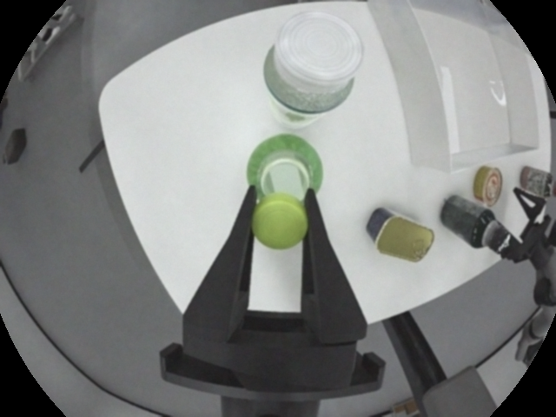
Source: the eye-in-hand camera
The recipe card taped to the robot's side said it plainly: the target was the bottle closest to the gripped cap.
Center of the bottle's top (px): (285, 186)
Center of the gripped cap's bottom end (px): (279, 217)
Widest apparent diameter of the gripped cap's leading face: 53 px
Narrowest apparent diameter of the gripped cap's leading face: 49 px
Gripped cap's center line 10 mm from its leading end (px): (279, 225)
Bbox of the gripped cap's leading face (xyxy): [253, 192, 306, 241]
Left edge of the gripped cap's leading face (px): (253, 218)
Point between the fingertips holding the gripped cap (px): (281, 190)
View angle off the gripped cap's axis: 23°
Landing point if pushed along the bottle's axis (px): (280, 213)
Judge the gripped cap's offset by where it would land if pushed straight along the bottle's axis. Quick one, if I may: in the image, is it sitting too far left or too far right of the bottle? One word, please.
left
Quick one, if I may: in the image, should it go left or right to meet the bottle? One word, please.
right
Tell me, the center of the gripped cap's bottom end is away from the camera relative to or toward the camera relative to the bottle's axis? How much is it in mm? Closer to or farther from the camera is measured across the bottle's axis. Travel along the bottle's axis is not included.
Away, 16.3 mm
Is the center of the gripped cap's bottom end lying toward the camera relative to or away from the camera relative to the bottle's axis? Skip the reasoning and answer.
Away
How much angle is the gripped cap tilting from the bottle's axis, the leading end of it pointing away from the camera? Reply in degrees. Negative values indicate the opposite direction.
-1
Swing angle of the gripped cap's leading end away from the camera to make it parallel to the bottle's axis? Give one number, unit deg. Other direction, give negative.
+1
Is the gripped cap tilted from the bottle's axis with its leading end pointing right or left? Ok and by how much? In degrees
Right, 1°
